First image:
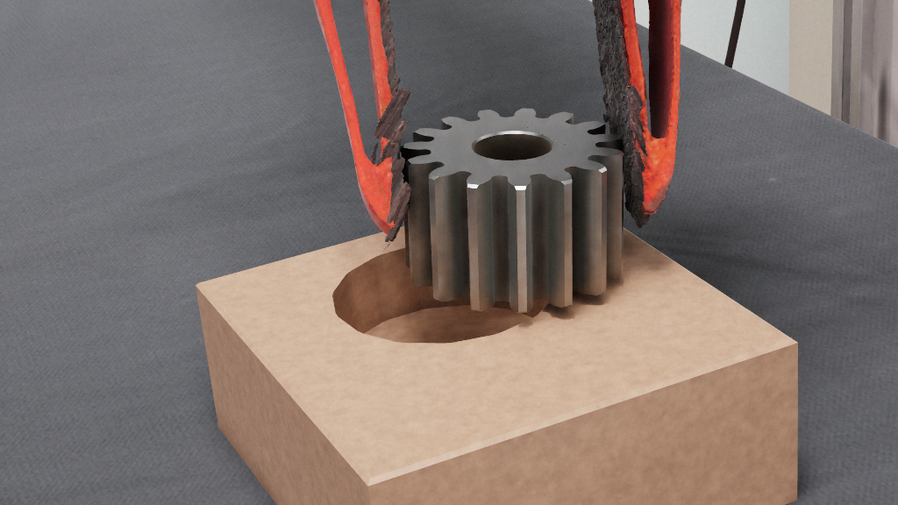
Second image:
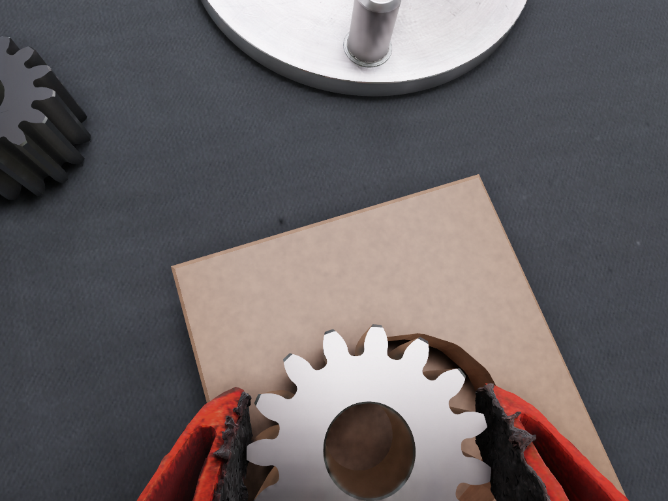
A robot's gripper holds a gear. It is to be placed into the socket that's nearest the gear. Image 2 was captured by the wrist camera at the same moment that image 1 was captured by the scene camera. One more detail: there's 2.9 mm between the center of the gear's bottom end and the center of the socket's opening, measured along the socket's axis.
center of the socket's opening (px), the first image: (444, 289)

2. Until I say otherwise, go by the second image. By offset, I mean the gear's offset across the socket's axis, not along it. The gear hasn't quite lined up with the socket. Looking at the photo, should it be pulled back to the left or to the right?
It should be pulled back to the right.
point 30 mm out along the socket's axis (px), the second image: (461, 446)
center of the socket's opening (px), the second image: (417, 430)
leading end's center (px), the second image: (358, 433)
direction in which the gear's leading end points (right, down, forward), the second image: [-0.02, 0.26, 0.96]
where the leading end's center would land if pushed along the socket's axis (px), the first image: (515, 279)
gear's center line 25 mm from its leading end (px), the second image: (369, 449)
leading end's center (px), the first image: (514, 266)

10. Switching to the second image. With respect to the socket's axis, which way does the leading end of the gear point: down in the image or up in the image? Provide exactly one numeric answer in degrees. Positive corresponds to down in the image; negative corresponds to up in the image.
-1
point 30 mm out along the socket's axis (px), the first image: (431, 147)
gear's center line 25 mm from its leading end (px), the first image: (512, 146)
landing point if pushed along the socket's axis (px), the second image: (356, 432)

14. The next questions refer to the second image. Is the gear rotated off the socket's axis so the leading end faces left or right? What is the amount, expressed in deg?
right, 3 degrees

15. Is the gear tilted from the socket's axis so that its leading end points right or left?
right
